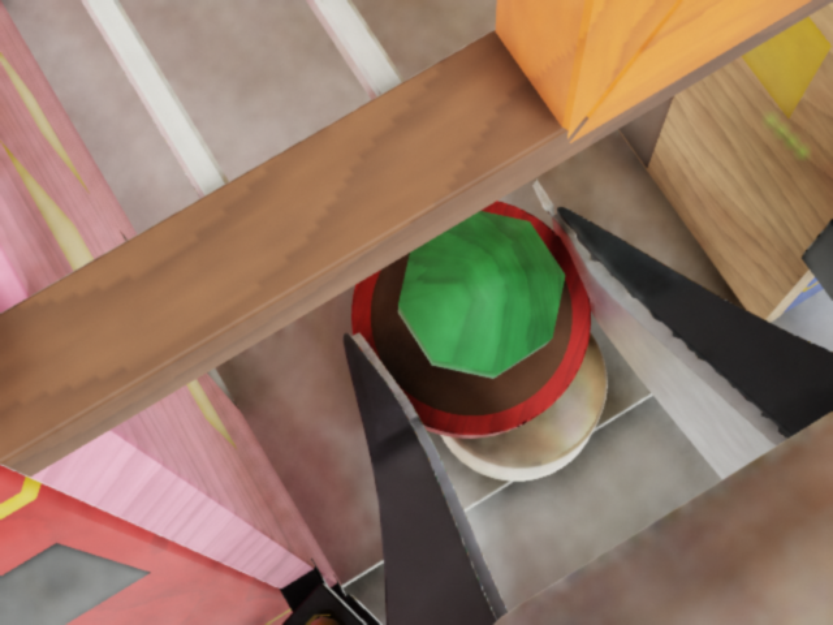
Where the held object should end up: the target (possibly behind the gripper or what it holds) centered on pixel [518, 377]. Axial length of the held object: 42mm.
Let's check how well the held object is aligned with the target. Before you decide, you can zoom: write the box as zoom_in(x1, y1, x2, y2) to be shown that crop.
zoom_in(200, 150, 660, 610)
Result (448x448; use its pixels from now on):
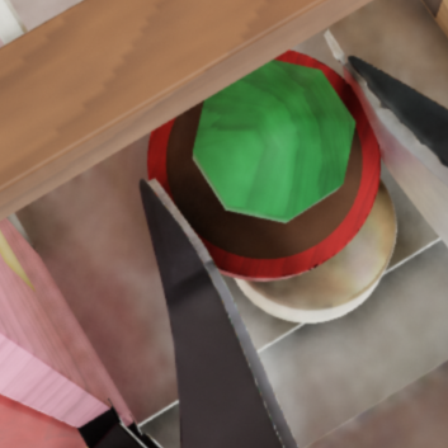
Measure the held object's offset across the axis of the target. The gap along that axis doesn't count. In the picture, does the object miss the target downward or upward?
It misses upward in the picture.
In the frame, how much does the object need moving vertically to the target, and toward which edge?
8 mm, toward the bottom edge
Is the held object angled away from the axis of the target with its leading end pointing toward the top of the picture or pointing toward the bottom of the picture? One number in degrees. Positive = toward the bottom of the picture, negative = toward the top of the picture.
-7
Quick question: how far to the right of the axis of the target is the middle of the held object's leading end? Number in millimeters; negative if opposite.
-8
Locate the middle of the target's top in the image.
(310, 222)
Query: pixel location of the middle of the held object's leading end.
(260, 169)
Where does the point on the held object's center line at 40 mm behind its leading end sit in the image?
(277, 129)
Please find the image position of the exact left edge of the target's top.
(224, 223)
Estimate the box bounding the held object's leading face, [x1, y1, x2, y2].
[149, 60, 371, 281]
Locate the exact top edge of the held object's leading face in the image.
(260, 59)
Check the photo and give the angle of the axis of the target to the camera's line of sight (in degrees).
13 deg
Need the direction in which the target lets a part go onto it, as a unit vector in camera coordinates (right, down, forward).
[0.03, 0.26, 0.96]
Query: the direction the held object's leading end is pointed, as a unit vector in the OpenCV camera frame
[-0.02, 0.15, 0.99]
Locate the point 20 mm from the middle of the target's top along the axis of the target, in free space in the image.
(315, 194)
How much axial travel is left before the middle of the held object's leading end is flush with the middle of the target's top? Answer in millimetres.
Unclear from nearly end-on: probably 0 to 18 mm. A side view would help.
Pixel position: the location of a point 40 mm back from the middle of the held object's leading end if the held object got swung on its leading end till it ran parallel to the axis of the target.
(261, 95)
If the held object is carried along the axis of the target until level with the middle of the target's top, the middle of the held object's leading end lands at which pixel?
(260, 176)
